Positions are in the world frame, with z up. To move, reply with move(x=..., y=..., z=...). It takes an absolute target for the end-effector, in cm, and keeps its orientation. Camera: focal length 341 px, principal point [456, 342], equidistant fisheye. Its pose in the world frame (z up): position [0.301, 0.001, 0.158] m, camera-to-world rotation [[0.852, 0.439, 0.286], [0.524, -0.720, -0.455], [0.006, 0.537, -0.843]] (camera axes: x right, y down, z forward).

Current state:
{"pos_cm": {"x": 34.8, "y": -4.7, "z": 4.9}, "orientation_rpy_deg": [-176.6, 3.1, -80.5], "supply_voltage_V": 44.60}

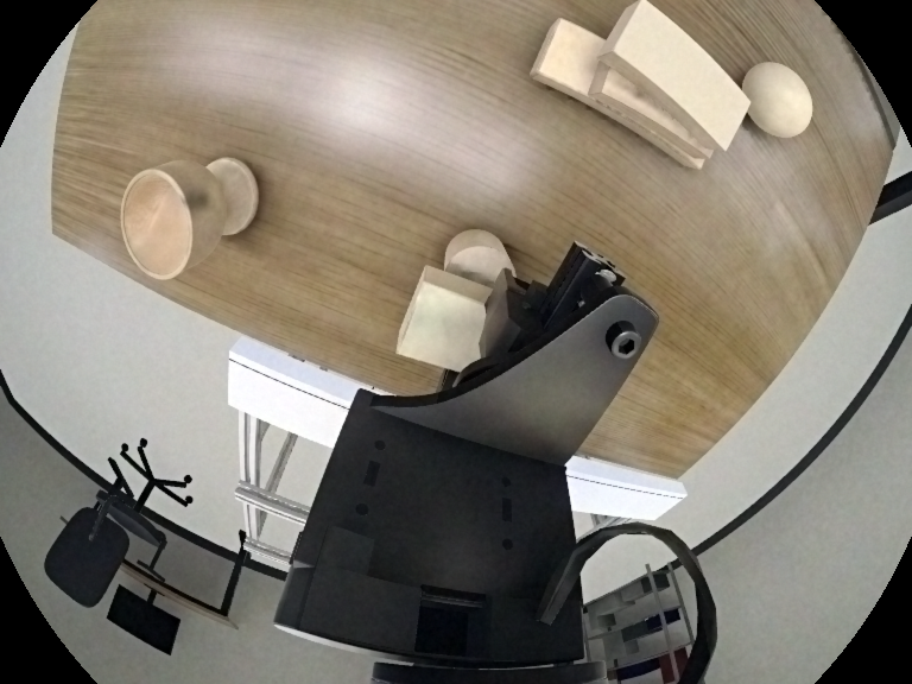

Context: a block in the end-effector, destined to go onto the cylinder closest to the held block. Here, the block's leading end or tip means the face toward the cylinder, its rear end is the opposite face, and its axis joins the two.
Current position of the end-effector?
{"x": 34.8, "y": -4.7, "z": 4.9}
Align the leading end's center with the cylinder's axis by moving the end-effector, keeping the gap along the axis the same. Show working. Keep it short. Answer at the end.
Now at {"x": 34.8, "y": -4.7, "z": 4.9}
Move by {"x": -0.8, "y": 0.9, "z": 0.0}
x: 34.8 - 0.8 = 34.0
y: -4.7 + 0.9 = -3.8
z: 4.9 + 0.0 = 4.9
Answer: move(x=34.0, y=-3.8, z=4.9)
